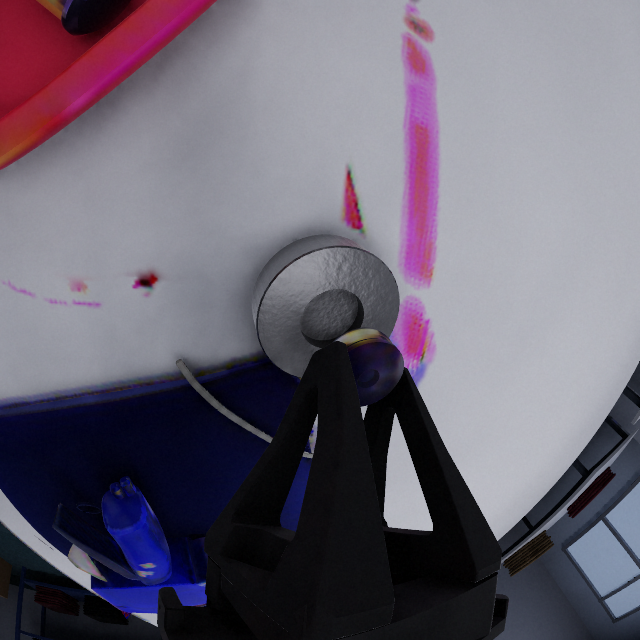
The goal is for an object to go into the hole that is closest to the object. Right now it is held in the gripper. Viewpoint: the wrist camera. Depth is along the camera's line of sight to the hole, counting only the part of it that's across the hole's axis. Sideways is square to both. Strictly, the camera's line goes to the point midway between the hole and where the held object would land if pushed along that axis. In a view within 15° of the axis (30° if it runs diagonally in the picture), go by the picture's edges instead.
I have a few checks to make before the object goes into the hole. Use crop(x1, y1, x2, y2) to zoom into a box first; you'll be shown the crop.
crop(270, 270, 410, 410)
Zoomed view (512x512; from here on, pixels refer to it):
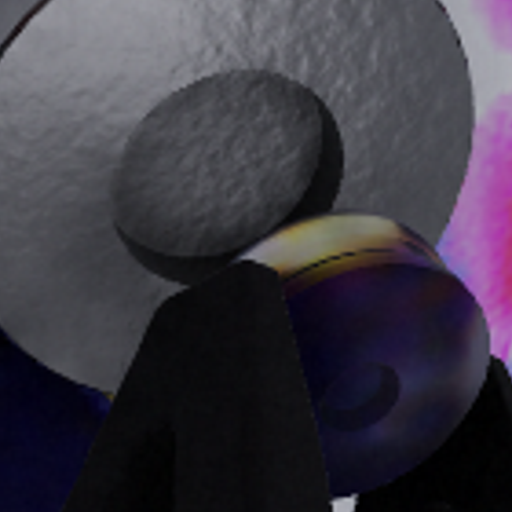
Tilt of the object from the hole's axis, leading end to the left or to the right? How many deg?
right, 1.0°
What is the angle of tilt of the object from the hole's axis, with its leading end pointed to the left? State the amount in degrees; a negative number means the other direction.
-1.0
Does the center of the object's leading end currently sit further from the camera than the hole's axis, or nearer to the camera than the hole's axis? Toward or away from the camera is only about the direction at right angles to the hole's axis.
further
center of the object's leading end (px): (317, 327)
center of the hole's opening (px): (230, 183)
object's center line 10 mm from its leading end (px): (355, 388)
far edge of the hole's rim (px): (283, 263)
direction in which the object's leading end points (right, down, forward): [-0.26, -0.47, 0.84]
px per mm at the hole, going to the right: 8.7
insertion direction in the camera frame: [-0.29, -0.47, 0.83]
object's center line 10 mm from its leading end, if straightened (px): (357, 389)
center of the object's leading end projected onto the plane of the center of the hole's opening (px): (234, 201)
